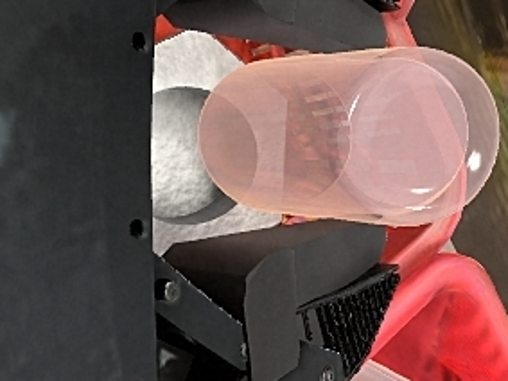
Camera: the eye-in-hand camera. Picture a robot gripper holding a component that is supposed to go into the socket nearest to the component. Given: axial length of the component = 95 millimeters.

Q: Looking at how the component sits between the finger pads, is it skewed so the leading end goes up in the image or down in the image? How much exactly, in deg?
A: 1° up
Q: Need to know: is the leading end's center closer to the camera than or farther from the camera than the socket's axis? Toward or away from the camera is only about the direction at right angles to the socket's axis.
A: Farther
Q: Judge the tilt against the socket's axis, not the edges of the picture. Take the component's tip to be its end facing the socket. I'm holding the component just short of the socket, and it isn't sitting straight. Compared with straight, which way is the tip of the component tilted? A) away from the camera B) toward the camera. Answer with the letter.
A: A
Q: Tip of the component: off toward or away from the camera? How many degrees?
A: Away, 2°
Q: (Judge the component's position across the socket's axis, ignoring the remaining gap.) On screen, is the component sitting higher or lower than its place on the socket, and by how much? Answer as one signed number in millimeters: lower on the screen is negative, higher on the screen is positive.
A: +12 mm
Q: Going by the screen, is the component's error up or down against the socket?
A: The error is up on the screen.
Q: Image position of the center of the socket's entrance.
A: (187, 156)
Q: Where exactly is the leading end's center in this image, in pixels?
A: (279, 135)
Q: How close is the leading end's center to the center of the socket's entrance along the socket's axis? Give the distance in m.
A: Hard to tell from this far: roughly 0.047 to 0.077 m. A closer look would help.
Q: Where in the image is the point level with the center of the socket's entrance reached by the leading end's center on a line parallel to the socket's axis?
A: (229, 132)
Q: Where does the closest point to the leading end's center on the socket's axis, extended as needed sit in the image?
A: (231, 163)
